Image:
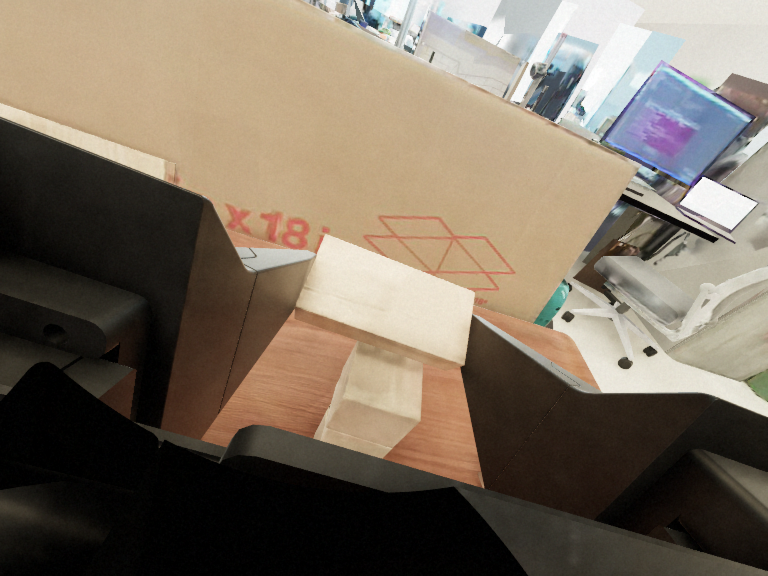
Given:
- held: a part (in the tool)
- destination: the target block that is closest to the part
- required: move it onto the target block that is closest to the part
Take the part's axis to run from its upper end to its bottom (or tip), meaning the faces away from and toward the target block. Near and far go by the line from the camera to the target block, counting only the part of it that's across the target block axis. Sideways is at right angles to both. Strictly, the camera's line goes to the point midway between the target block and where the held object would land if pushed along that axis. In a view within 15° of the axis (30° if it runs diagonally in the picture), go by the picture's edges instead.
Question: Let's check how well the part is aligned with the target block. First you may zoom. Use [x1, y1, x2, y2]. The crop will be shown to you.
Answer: [310, 200, 580, 470]
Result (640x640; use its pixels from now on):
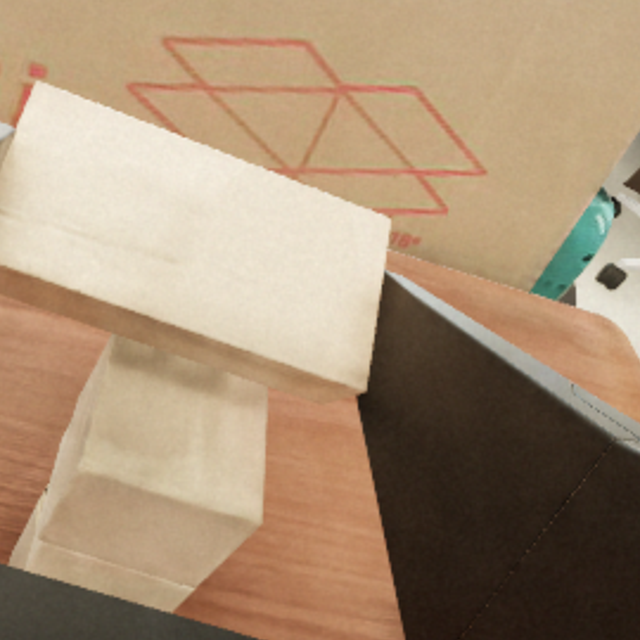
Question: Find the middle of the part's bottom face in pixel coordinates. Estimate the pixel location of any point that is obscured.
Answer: (173, 262)
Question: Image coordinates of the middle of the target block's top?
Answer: (184, 413)
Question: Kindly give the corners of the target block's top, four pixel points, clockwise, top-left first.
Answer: (115, 316), (270, 369), (266, 526), (78, 468)
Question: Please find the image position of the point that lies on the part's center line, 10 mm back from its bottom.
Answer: (191, 243)
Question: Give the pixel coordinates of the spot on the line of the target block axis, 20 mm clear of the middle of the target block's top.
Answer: (233, 344)
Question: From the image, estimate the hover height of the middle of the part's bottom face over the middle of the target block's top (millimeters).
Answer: 16.8 mm
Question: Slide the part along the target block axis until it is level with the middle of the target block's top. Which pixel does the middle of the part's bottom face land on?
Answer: (140, 323)
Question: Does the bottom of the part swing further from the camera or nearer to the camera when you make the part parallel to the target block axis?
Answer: Nearer
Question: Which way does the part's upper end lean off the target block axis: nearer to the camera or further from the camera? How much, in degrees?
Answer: Nearer, 23.2°
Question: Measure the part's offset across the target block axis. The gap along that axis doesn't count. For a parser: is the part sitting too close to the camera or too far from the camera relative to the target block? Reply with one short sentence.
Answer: It is too far from the camera.
